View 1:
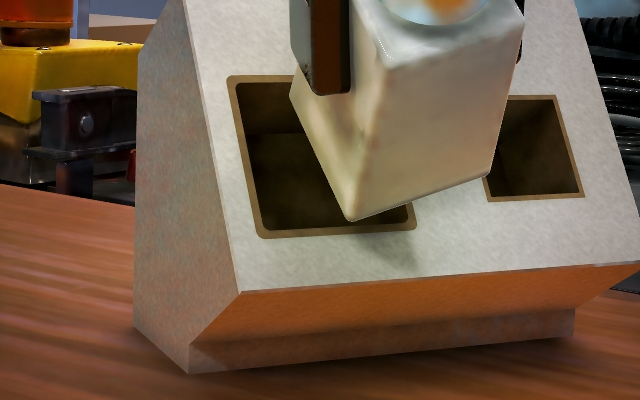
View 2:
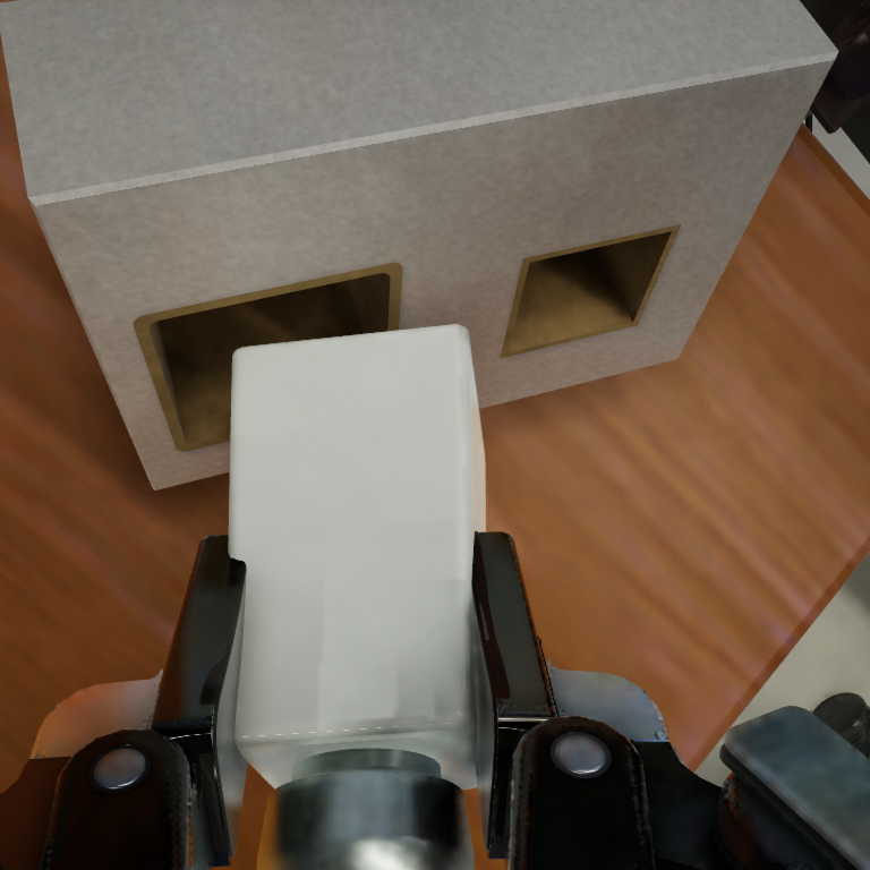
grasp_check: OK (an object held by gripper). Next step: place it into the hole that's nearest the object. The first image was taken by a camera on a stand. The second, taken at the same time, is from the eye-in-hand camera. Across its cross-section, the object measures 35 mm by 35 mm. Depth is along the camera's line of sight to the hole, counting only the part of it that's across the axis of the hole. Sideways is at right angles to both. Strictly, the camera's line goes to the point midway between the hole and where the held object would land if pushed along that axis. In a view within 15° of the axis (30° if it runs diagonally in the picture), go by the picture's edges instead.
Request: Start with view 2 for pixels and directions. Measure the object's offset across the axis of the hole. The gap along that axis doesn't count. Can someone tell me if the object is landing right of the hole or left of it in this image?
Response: It's landing right of it.
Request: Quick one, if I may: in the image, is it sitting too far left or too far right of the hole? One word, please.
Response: right
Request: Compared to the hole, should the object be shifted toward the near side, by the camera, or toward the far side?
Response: Toward the near side, 2.3 mm.
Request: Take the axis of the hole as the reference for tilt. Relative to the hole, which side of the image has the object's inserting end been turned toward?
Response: Right
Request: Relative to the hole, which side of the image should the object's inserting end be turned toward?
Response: Left
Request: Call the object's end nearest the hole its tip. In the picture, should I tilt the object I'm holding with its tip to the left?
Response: Yes
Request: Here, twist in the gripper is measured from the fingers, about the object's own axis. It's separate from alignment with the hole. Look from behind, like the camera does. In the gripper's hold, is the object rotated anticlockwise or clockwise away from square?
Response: It's rotated anticlockwise by 9 degrees.
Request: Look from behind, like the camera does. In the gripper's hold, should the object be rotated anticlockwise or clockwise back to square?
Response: It should be rotated clockwise by 9 degrees.
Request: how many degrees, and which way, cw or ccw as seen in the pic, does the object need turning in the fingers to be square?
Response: 9° cw
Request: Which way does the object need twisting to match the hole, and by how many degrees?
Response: Clockwise, 10°
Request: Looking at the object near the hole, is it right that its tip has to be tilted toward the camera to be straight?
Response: Yes
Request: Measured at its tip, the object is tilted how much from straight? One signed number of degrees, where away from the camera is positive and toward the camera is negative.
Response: +8°
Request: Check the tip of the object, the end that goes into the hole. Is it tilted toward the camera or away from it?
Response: Away from it
